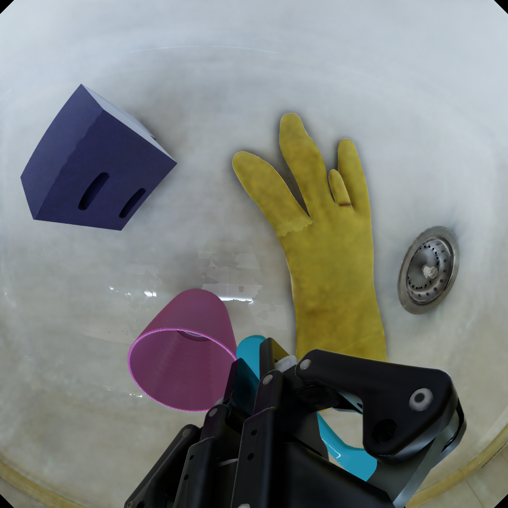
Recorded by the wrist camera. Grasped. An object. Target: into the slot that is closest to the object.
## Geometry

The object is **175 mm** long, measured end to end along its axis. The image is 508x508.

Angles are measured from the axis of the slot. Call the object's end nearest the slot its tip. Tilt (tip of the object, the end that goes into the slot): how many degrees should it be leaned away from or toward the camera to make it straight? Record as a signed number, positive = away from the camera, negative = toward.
-8°
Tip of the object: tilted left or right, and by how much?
Right by 7°
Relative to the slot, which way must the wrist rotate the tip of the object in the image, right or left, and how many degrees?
Left, 7 degrees
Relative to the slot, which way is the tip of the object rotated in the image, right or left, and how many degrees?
Right, 7 degrees
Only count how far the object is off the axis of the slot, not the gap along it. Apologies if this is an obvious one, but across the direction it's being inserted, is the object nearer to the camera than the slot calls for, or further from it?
further
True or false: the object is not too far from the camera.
False
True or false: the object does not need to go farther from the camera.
True
